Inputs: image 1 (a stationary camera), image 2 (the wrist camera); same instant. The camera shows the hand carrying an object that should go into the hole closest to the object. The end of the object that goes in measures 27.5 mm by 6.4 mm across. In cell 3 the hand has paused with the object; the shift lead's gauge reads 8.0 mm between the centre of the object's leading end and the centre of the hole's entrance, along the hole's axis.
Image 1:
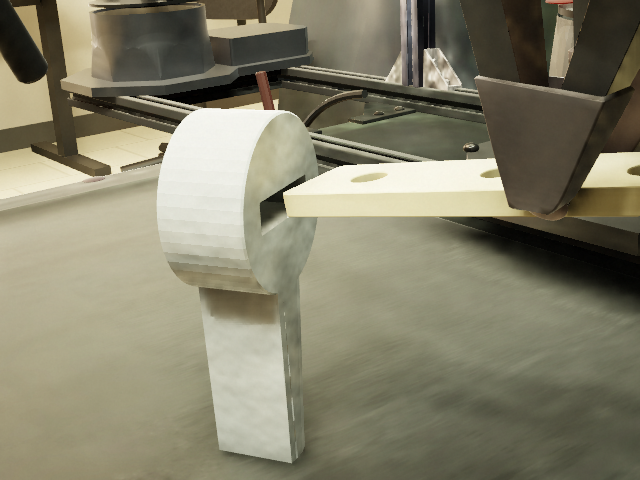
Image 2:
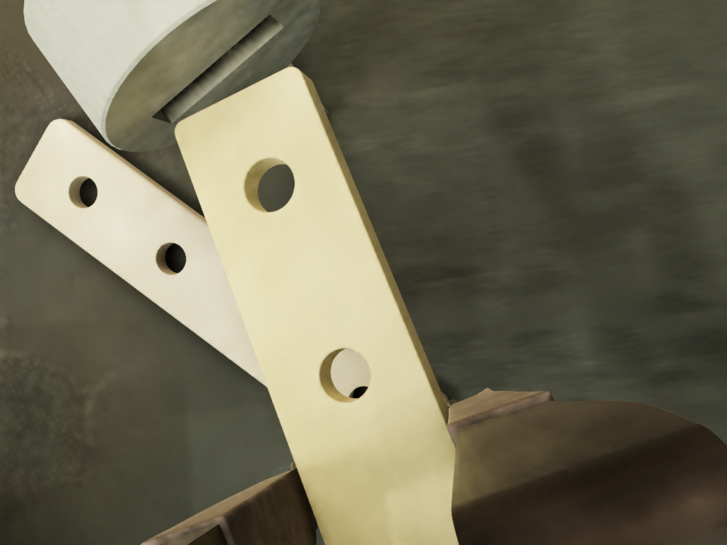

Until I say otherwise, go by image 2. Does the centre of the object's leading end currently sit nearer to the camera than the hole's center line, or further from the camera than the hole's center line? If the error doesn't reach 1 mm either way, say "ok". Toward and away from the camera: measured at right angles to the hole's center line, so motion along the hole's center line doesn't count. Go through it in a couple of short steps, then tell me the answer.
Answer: Image 2: leading end at (238, 98), hole at (218, 71)
Image 1: leading end at (311, 190), hole at (284, 203)
Let g be the gap along the axis, d the offset away from image 2's camera, and s the offset to the right in image 2
s ≈ 0.1 mm
In image 2 it looks 5.9 mm out along the axis: 0.93 g + 0.38 d = 5.9
In image 1 it looks -4.0 mm across the axis (down is positive): 0.99 d - 0.13 s = -4.0
Solving: g = 8.0 mm, d = -4.0 mm
=> Nearer
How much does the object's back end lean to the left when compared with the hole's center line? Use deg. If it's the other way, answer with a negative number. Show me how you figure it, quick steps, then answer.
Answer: Leading end at (238, 98)
50 mm back along its center line: (332, 345)
If it were straight, that would be at (396, 311)
The difference has a component of 70.4 px to the left
At about 5.52 px/mm, that's 70.4 / 5.52 = 12.8 mm
Its back end leans asin(12.8 / 50) = 15° that way, so its leading end points to the right
=> 15
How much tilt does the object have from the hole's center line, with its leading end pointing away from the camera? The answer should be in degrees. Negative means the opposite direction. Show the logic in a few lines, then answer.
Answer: If it were straight, the object would be seen about 70° from end-on
It's seen about 65° from end-on
Its back end leans 70 - 65 = 5° nearer to the camera, so its leading end points further from the camera
=> 5
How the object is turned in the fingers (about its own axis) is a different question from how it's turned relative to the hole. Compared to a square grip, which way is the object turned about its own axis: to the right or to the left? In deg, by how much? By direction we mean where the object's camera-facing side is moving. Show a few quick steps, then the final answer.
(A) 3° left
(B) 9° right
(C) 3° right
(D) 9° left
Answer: Across its leading end, its midline runs from (180, 129) to (299, 65)
Square in the fingers, that would run from (178, 128) to (300, 66)
So it's rolled about 3° to the left
=> A
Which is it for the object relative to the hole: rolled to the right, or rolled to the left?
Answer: Left
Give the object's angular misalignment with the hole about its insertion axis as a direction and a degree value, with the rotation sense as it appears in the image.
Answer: anticlockwise 2 deg
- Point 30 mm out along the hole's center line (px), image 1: (388, 211)
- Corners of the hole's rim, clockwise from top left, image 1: (259, 203), (305, 174), (306, 204), (261, 236)
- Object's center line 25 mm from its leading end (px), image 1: (389, 188)
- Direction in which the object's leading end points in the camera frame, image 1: [-0.79, -0.01, 0.61]
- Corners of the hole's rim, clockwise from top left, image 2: (151, 117), (269, 14), (284, 27), (171, 123)
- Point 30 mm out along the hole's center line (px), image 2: (309, 194)
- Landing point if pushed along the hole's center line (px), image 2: (213, 64)
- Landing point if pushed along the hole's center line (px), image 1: (284, 189)
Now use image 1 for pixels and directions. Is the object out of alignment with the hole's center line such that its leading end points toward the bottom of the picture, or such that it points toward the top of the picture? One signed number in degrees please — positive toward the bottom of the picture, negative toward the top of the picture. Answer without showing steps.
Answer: 4
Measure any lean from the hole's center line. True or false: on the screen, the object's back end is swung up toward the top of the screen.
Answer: True
